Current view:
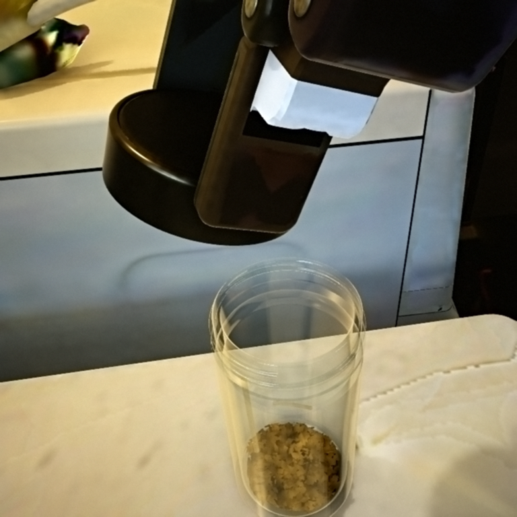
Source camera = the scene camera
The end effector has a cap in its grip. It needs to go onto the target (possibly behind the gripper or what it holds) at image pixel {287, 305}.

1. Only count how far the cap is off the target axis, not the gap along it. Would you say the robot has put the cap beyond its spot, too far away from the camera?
Yes

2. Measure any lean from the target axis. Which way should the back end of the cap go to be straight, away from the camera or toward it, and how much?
Toward the camera, 5 degrees.

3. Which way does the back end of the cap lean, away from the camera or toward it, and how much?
Away from the camera, 5 degrees.

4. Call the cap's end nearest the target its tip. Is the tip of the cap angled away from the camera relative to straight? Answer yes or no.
no

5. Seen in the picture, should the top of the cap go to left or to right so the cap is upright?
left

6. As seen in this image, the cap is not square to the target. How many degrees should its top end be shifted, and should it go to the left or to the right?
18 degrees, to the left

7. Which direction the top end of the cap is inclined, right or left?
It is inclined to the right.

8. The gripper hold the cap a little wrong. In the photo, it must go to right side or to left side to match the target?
Right side

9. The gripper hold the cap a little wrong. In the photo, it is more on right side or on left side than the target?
Left side
